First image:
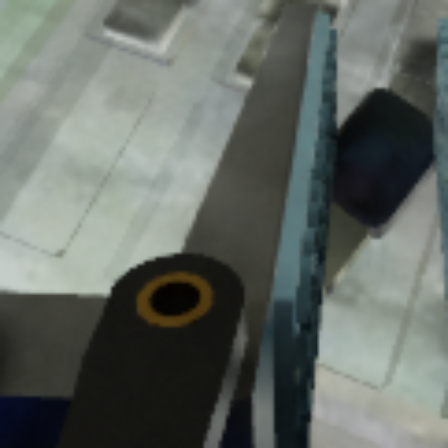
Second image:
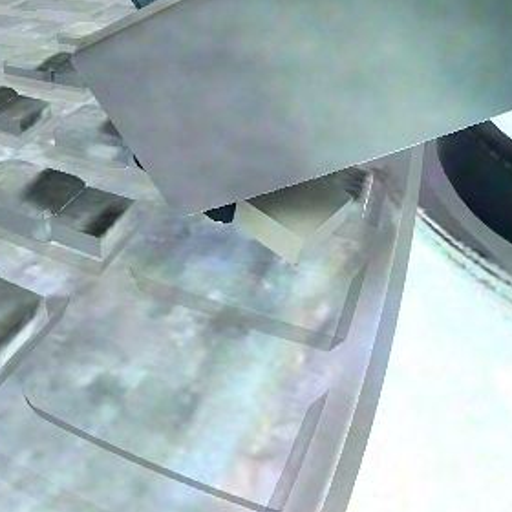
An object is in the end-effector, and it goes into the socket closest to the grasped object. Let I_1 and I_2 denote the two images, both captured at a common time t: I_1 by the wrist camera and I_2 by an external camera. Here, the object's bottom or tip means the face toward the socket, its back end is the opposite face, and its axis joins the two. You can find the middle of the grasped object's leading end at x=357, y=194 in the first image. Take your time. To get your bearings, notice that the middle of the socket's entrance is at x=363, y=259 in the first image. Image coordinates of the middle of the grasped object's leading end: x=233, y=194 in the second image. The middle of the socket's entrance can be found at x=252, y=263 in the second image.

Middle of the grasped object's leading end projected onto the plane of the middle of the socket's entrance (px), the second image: x=227, y=269
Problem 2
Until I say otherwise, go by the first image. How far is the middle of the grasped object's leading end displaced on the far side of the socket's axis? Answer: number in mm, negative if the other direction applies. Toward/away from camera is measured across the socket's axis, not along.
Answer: 3.6
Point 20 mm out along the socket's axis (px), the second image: x=264, y=152
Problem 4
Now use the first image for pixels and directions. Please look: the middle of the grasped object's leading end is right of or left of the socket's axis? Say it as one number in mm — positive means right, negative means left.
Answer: -2.2
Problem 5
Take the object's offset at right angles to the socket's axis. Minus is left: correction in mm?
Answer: 2.2 mm
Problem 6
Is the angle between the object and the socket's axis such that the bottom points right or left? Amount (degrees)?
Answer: Right, 3.6°
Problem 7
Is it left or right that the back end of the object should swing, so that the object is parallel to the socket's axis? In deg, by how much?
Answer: Right, 3.6°
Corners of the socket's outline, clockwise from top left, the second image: x=178, y=203, x=370, y=254, x=345, y=339, x=124, y=270
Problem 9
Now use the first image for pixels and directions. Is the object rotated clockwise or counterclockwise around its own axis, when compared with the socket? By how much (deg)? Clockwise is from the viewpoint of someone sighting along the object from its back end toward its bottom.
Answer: Clockwise, 19.0°
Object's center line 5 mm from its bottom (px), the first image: x=357, y=183
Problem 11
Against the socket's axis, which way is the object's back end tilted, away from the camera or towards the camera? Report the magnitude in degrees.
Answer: Towards, 7.0°
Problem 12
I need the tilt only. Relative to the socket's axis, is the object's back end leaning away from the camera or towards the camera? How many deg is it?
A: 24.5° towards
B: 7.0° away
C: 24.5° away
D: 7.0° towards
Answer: D
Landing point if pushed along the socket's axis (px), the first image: x=352, y=234
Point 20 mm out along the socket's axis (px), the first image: x=372, y=202
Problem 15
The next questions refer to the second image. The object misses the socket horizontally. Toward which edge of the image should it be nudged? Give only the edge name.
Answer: right
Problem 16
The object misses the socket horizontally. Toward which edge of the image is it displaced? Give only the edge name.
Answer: left
